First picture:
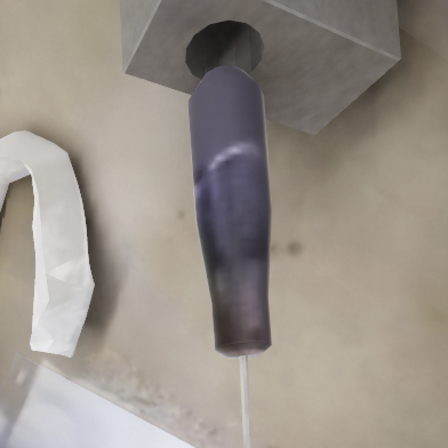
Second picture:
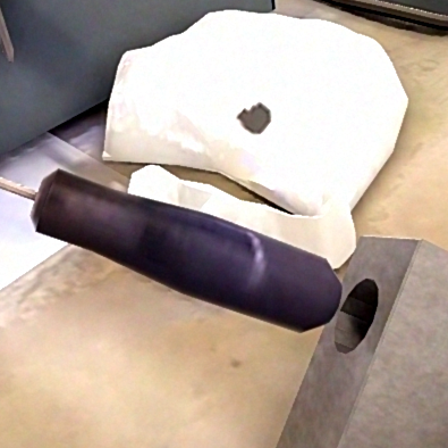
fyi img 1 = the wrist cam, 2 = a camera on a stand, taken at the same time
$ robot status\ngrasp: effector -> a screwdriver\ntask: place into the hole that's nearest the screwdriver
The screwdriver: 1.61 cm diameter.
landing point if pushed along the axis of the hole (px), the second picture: (356, 313)
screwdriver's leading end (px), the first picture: (223, 81)
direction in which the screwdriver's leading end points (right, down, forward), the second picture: [0.88, 0.32, 0.36]
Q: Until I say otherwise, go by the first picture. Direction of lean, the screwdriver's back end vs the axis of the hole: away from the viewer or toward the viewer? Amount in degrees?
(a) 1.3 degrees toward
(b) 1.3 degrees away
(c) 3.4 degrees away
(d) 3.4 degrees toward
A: c
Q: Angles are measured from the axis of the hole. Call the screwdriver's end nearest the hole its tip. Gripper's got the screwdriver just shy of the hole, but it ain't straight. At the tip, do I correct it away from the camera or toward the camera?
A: Away
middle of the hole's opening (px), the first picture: (224, 54)
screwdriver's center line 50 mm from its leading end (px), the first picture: (240, 319)
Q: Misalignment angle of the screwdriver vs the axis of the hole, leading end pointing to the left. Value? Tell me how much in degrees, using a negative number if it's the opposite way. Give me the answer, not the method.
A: 0.9
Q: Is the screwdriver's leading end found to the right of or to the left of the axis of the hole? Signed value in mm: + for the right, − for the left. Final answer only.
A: -0.4
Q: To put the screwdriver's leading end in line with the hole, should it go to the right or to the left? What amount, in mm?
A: right, 0.4 mm
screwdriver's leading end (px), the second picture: (330, 302)
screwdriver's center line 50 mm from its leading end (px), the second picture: (81, 212)
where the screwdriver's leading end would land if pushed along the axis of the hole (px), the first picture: (222, 53)
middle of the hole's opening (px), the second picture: (355, 315)
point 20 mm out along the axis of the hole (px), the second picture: (269, 279)
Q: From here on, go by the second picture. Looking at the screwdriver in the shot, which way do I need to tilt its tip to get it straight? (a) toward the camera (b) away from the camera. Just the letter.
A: b
